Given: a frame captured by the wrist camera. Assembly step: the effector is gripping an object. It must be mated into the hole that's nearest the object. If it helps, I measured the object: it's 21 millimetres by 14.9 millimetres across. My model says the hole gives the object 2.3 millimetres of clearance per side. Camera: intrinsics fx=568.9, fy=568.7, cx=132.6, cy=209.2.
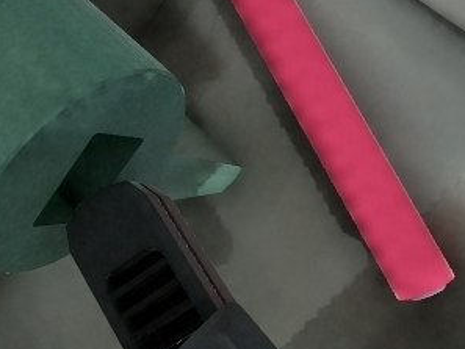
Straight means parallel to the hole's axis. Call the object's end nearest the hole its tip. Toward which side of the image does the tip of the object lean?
Right
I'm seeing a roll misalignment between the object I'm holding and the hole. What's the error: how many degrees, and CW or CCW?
7.9° CW
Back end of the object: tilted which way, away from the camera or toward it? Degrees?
Away from the camera, 5.3°
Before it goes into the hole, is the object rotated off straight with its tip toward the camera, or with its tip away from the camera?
It's rotated with its tip toward the camera.
